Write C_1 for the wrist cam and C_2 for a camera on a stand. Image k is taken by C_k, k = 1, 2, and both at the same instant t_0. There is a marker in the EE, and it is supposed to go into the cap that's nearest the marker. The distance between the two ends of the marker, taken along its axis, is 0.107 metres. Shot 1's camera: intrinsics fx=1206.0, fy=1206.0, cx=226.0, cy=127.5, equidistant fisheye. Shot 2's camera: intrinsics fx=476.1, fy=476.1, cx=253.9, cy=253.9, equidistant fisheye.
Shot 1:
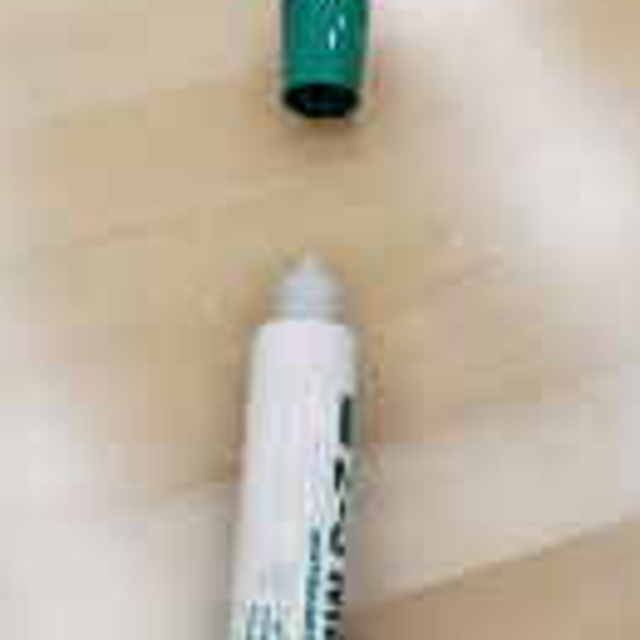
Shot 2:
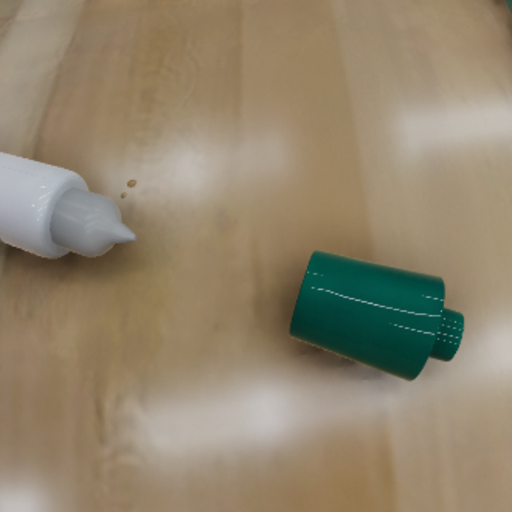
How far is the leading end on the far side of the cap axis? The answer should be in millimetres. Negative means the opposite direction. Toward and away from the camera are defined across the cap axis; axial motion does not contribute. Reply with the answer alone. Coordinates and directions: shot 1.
-1.0

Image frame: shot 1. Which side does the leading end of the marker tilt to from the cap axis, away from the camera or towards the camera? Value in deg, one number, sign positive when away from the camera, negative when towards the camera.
0
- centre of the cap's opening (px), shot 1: (320, 101)
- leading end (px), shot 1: (310, 252)
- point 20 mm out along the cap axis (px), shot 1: (315, 197)
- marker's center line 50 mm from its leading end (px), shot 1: (292, 534)
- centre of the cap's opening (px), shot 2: (301, 292)
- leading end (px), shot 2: (135, 238)
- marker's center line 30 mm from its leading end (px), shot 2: (12, 199)
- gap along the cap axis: 31.0 mm
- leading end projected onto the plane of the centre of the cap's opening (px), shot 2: (302, 289)
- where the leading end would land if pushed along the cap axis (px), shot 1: (319, 98)
